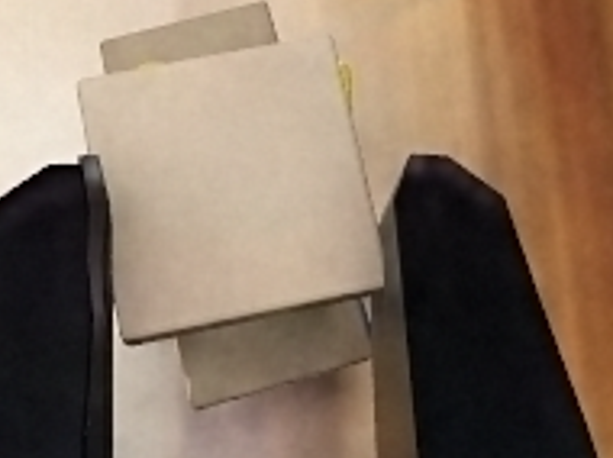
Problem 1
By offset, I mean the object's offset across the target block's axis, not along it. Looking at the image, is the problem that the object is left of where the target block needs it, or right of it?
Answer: It's left of it.
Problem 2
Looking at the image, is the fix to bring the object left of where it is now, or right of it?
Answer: The fix is to bring it right.
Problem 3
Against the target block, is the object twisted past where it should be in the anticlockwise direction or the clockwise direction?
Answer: anticlockwise
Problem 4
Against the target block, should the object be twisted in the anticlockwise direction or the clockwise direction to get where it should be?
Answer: clockwise
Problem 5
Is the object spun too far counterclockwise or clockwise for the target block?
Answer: Counterclockwise
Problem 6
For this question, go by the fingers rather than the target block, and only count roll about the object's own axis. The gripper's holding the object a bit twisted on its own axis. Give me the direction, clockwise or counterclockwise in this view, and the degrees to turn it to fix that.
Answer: Clockwise, 11°
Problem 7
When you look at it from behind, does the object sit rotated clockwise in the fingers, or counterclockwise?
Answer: counterclockwise
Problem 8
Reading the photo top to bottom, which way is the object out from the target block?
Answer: Toward the bottom
